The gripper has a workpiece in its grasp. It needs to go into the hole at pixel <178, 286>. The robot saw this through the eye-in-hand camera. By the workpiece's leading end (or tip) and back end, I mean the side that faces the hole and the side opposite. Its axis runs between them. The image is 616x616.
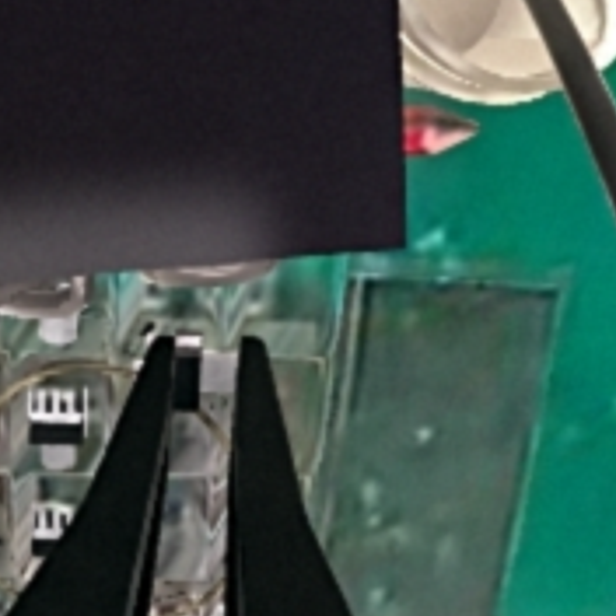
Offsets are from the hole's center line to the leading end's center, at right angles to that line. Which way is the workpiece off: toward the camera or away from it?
Away from the camera, 8.6 mm.

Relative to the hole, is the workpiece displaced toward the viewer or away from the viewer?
Away from the viewer

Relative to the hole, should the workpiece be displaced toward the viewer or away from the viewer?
Toward the viewer

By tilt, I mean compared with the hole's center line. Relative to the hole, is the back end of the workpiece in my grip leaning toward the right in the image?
No

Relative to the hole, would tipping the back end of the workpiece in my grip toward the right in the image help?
Yes
